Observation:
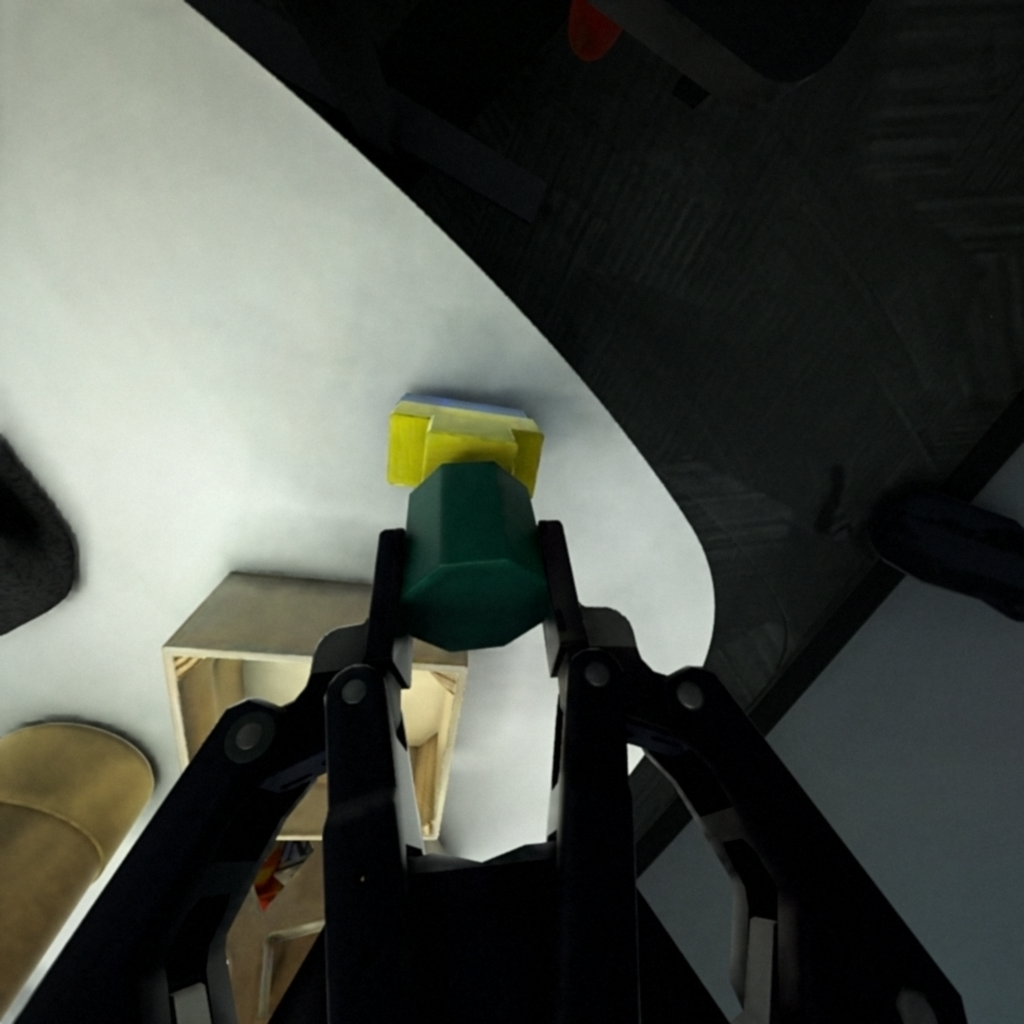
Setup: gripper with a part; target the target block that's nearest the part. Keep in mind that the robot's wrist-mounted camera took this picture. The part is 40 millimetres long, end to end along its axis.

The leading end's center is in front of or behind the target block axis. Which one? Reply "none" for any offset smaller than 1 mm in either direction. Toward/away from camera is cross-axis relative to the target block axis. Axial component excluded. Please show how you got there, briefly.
Leading end at x=469, y=508, target block at x=467, y=480
Gap along the axis ≈ 8.8 mm
Pushed straight on, it lands at x=469, y=498
Its miss has a component of 18.6 px away from the viewer
Scale that way ≈ 2.76 px/mm
Offset = 18.6 / 2.76 = 6.7 mm
=> Behind

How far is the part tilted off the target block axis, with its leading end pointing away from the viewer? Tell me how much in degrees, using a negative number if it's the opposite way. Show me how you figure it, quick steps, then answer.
If it were straight, the part would be seen about 23° from end-on
It's seen about 41° from end-on
Its back end leans 41 - 23 = 18° away from the viewer, so its leading end points toward the viewer
=> -18
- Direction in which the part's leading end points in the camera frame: [-0.11, -0.66, 0.75]
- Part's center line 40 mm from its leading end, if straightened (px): x=472, y=574
